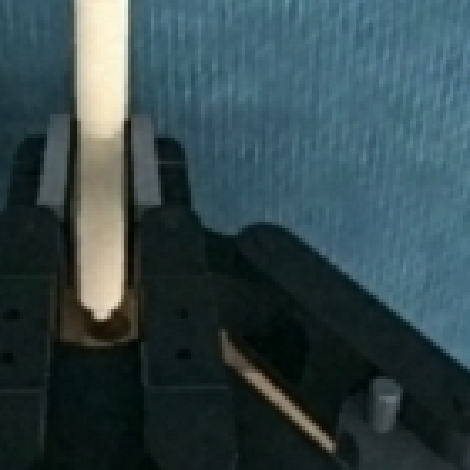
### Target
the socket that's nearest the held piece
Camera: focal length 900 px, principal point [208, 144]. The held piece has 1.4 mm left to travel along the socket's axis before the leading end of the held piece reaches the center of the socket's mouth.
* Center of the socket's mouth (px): [107, 325]
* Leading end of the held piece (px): [101, 315]
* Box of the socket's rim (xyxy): [83, 309, 131, 342]
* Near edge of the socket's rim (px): [106, 342]
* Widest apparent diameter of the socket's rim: 48 px
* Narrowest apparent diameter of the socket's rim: 33 px
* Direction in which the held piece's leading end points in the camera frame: [-0.07, 0.84, 0.54]
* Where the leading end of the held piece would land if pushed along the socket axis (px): [100, 319]
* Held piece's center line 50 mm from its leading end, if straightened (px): [108, 153]
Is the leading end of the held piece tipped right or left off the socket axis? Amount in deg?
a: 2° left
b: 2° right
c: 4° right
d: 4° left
b
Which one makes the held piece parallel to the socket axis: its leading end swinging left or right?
Left
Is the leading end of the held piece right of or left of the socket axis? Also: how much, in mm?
Left, 1.8 mm
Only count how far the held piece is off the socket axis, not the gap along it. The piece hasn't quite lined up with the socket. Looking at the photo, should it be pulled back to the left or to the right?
It should be pulled back to the right.
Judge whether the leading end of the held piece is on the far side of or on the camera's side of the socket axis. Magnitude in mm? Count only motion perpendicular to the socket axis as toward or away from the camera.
Far side, 2.4 mm
